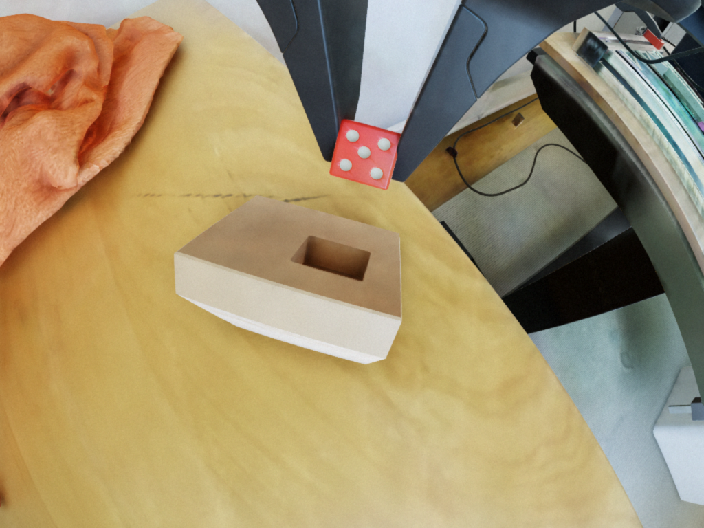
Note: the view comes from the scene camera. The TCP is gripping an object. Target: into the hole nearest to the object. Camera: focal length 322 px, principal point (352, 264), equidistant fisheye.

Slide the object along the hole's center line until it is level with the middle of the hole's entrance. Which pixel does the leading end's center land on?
(344, 242)
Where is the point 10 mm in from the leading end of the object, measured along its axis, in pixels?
(371, 143)
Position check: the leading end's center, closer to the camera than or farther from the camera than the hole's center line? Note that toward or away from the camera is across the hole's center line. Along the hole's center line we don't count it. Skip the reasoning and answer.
Farther
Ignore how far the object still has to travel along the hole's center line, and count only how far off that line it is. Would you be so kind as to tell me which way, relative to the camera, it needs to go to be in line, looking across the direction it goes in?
Toward the camera
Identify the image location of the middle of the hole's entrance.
(333, 256)
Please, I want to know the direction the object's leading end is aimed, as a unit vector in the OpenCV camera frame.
[-0.24, 0.87, 0.43]
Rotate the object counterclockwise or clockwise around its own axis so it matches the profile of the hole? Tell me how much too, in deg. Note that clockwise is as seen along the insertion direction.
1° counterclockwise
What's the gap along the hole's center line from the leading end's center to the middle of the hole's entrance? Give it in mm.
19.5 mm
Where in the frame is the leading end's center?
(361, 178)
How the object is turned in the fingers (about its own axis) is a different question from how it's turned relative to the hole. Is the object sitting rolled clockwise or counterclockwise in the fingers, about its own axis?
Counterclockwise
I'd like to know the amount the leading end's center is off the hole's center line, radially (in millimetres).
10.5
